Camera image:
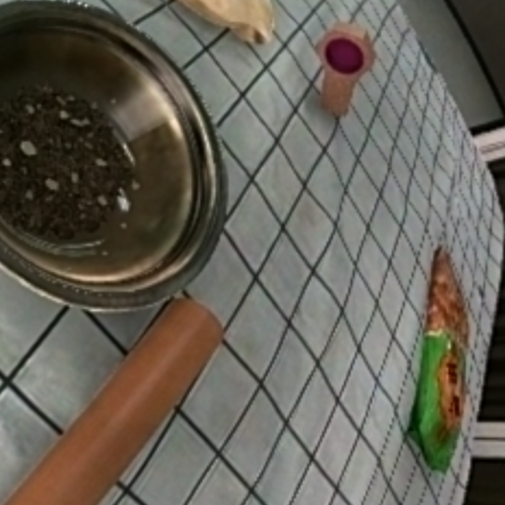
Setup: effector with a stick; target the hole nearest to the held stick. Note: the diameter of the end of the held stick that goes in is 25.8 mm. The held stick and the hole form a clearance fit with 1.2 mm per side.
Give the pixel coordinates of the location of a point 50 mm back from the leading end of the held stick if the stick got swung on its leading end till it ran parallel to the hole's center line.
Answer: (136,423)

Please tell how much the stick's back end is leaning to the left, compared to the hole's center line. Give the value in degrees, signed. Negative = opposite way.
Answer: 6

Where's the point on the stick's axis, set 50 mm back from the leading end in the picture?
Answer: (124,415)

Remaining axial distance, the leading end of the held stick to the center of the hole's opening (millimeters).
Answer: Hard to tell from this far: probably 234 to 275 mm. A closer look would settle it.

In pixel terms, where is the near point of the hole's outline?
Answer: (350,41)

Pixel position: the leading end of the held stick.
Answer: (197,320)

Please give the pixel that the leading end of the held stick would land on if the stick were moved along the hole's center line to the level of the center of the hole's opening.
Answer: (334,52)

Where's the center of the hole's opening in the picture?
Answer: (344,56)

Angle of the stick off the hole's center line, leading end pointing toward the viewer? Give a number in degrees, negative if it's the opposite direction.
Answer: 0

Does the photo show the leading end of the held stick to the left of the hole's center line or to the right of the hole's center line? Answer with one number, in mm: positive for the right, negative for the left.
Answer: -7.4

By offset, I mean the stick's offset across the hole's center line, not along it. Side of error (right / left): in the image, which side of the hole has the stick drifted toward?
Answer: Left

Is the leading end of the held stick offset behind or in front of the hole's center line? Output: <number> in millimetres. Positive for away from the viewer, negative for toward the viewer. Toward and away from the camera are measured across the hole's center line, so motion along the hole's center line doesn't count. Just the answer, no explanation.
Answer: 1.0

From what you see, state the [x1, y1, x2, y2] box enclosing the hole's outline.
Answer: [325, 39, 362, 73]
